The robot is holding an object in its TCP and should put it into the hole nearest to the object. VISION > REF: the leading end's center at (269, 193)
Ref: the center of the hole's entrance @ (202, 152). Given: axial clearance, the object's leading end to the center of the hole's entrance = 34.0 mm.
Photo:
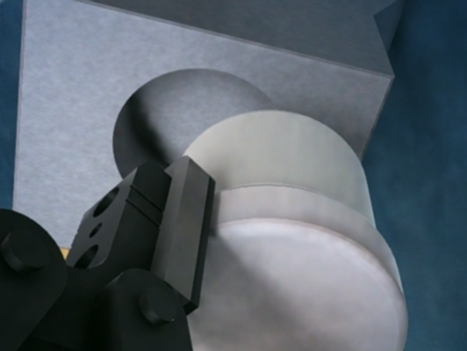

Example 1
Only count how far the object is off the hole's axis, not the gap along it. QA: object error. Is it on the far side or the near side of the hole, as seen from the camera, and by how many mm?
Near side, 10 mm

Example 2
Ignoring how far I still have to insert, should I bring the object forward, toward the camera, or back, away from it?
I should bring it back.
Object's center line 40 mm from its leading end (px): (267, 304)
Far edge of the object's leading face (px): (259, 266)
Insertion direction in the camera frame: [0.02, -0.57, 0.82]
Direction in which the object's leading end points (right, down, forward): [0.03, -0.57, 0.82]
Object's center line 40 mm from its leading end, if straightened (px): (268, 304)
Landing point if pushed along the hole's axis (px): (269, 128)
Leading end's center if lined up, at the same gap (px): (190, 220)
